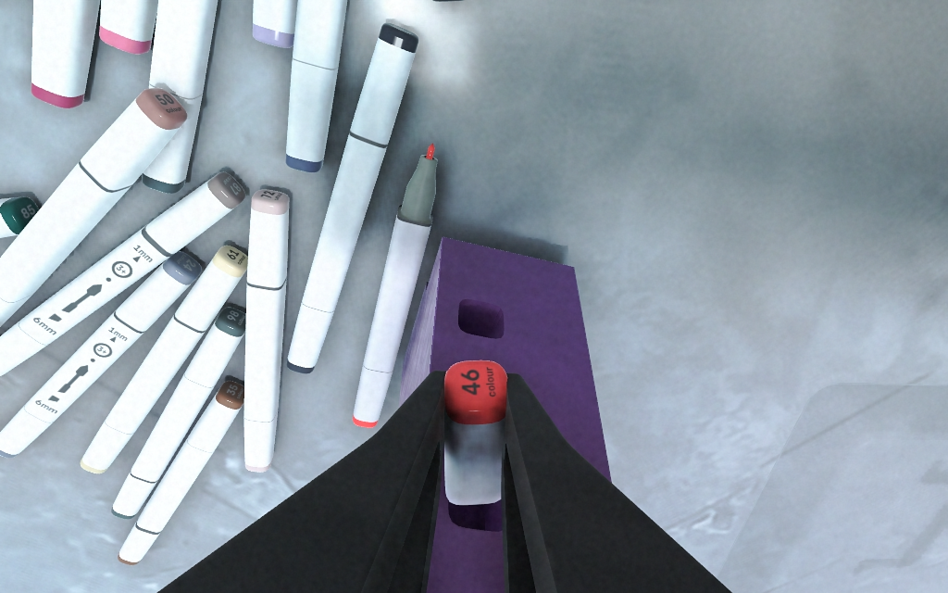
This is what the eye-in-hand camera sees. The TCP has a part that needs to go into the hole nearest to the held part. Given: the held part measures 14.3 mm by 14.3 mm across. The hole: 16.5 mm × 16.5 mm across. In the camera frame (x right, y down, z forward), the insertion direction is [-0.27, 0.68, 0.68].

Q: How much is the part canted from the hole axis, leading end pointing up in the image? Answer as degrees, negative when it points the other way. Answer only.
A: -2
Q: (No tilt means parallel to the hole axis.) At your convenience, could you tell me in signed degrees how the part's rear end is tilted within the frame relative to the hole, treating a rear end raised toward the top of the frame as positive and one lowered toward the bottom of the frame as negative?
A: +2°
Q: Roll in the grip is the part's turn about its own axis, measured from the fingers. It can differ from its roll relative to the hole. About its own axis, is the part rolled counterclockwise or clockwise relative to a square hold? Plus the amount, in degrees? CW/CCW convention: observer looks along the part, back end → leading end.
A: counterclockwise, 6°
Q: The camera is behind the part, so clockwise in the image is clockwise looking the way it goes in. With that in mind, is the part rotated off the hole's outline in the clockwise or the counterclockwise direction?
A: It's rotated off in the counterclockwise direction.
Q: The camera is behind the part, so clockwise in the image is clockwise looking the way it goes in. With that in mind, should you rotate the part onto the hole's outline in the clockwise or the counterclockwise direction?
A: Rotate it in the clockwise direction.
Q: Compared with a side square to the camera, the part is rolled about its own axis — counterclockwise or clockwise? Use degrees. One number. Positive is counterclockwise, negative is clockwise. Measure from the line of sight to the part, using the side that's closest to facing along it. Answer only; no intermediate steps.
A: +5
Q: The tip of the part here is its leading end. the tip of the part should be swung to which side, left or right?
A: left
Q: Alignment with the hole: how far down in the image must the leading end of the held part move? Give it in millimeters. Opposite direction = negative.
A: +0.3
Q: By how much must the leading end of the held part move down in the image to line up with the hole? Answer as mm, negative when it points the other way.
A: +0.3
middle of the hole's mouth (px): x=479, y=497
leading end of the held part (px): x=473, y=476
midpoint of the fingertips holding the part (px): x=475, y=393
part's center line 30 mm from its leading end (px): x=475, y=404
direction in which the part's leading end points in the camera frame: [-0.02, 0.73, 0.68]
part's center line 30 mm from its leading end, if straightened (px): x=512, y=412
